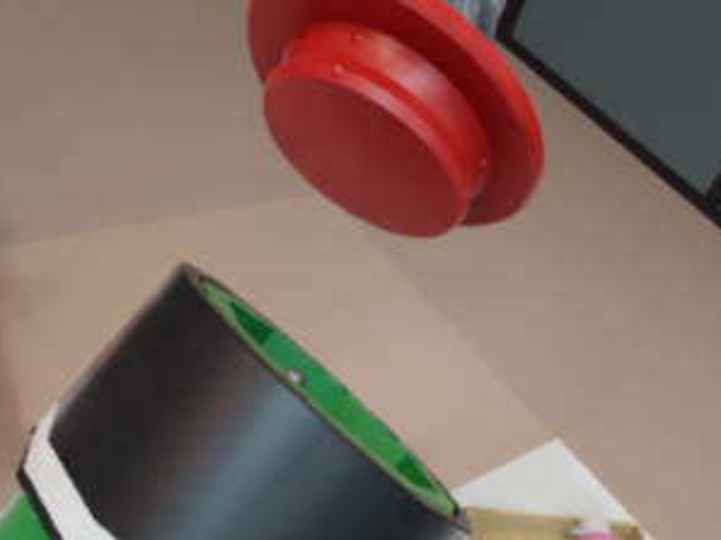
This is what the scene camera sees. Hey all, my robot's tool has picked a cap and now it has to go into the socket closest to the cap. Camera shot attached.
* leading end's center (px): (360, 165)
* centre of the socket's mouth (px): (336, 398)
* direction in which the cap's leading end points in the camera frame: [-0.47, 0.86, -0.19]
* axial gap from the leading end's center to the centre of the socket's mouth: 31 mm
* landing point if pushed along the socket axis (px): (242, 298)
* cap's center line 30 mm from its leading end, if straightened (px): (478, 32)
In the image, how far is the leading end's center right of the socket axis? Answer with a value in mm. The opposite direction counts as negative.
-23
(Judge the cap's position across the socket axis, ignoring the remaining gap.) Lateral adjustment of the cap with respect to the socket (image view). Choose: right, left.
Right
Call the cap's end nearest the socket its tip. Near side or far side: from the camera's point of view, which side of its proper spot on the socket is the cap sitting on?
Far side
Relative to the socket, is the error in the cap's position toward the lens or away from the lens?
Away from the lens
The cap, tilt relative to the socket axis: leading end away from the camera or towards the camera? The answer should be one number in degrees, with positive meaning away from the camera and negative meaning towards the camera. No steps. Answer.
-19
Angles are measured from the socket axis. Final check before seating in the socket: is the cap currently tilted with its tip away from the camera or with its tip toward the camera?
It is tilted with its tip 19° toward the camera.
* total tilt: 22°
